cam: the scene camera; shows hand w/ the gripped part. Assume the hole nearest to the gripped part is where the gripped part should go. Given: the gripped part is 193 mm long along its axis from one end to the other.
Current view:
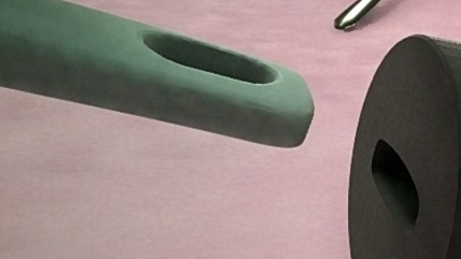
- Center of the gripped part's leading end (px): (305, 108)
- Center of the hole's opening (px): (393, 182)
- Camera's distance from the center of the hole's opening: 11.1 cm
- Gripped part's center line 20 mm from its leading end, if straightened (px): (153, 89)
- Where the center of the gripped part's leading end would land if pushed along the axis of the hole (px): (396, 120)

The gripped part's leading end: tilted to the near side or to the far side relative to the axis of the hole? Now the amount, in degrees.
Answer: Far side, 4°

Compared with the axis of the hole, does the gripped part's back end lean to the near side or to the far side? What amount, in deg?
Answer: Near side, 4°

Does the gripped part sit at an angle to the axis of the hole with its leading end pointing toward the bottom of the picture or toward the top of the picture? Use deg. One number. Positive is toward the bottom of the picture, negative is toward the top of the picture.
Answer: 8

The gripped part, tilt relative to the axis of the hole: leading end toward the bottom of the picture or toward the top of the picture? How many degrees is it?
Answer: Down, 8°

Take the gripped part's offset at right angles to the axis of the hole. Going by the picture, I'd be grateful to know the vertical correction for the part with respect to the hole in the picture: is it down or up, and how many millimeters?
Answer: Down, 10.2 mm

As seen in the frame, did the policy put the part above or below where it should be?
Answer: Above

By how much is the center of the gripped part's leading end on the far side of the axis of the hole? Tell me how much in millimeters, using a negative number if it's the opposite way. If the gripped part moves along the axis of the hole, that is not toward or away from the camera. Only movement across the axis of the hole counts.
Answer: 1.3

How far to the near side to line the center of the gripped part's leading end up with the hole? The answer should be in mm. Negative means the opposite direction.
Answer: 1.3
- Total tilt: 9°
